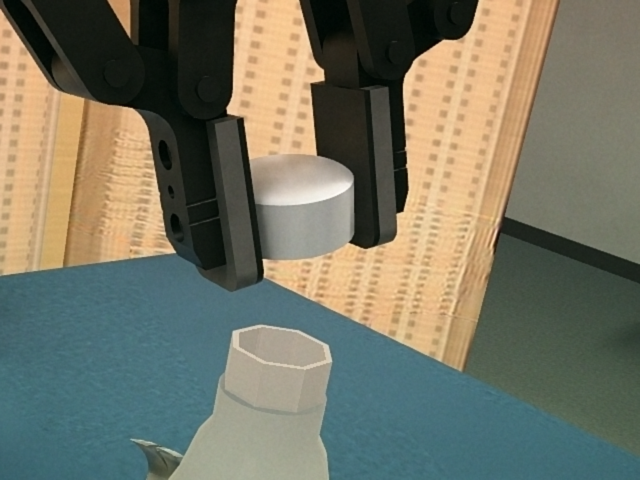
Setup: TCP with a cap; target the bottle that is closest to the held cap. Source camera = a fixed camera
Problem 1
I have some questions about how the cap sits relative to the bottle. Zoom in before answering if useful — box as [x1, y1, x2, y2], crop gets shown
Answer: [100, 130, 450, 480]
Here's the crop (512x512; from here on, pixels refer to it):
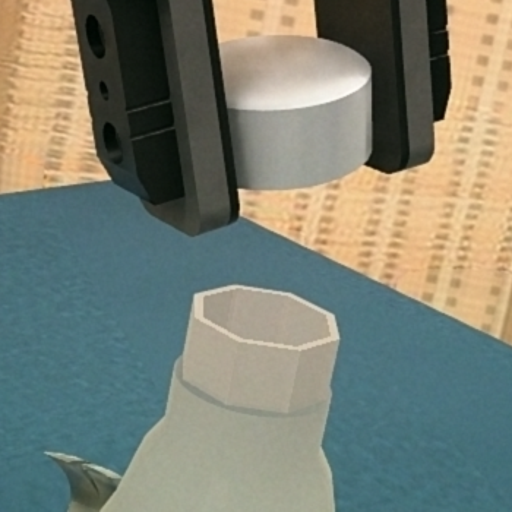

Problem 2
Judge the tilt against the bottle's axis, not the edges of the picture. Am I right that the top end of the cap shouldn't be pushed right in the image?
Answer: No

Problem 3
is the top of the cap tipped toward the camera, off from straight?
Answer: yes

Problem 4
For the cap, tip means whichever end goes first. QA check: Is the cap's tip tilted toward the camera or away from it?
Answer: The tip is tilted 9.8° away from the camera.

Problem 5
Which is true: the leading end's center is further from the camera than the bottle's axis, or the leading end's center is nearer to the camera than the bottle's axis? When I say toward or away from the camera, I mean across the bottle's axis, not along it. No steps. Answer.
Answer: Further
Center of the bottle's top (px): [266, 316]
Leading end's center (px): [276, 148]
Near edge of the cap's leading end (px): [270, 190]
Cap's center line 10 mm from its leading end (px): [273, 90]
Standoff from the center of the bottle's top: 26.4 mm
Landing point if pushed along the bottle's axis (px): [246, 300]
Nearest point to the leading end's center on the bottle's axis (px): [297, 161]
